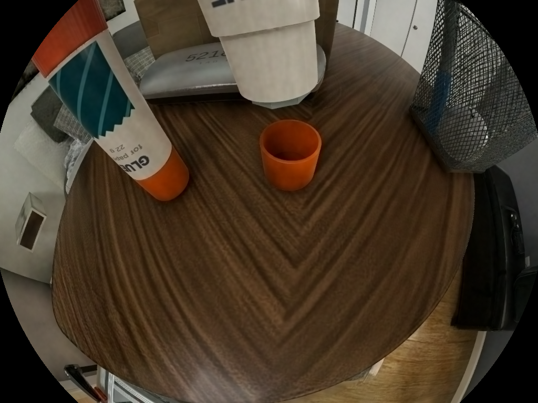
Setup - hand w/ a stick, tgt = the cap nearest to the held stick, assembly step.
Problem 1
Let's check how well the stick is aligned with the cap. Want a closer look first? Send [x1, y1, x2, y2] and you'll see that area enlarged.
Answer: [160, 0, 440, 280]
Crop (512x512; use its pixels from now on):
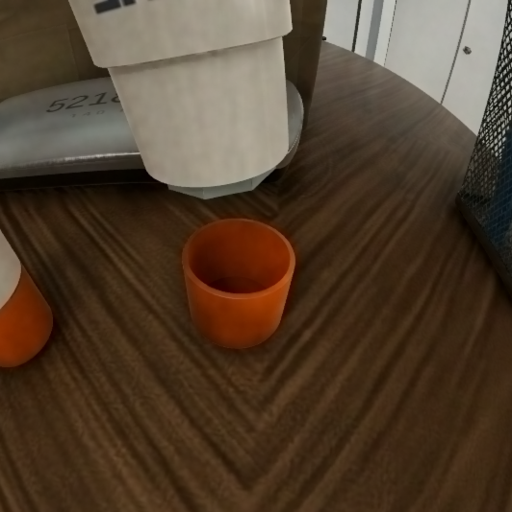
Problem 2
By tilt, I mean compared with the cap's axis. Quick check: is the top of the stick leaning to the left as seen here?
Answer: Yes.
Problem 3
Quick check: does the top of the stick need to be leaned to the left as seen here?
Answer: No.
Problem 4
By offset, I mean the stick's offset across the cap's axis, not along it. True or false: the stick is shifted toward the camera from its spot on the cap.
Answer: True
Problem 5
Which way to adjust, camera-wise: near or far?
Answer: Far.
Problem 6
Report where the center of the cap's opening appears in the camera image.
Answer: (238, 253)
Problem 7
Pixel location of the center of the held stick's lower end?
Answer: (218, 166)
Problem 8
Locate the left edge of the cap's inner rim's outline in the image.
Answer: (187, 252)
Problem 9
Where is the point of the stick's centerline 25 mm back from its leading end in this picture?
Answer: (187, 24)
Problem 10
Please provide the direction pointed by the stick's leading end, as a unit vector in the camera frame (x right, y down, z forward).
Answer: [0.19, 0.42, 0.89]
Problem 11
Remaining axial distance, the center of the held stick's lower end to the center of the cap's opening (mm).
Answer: 27 mm
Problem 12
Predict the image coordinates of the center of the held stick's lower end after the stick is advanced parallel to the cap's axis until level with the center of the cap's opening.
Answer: (220, 268)
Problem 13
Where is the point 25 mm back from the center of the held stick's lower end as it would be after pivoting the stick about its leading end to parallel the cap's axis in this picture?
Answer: (213, 21)
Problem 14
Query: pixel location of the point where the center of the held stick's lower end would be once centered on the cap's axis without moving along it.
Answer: (242, 153)
